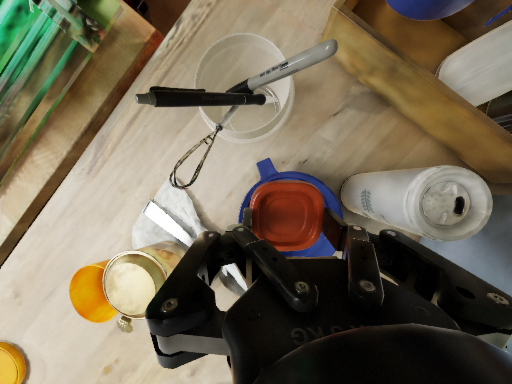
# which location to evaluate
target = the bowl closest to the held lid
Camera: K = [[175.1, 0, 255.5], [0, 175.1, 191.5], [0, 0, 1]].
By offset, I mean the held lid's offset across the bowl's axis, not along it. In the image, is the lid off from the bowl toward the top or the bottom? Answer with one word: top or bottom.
top

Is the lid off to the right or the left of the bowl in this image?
The left

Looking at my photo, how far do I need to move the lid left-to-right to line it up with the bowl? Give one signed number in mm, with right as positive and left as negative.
+4.9 mm

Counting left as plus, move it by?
-4.9 mm

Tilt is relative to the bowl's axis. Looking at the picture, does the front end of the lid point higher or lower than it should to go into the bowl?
higher

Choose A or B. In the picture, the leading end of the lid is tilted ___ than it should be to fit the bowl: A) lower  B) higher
B

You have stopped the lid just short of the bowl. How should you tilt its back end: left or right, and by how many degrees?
Left, 6°

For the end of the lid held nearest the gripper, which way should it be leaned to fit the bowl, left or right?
left

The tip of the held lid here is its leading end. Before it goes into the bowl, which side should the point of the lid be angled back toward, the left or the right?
It should be angled back toward the right.
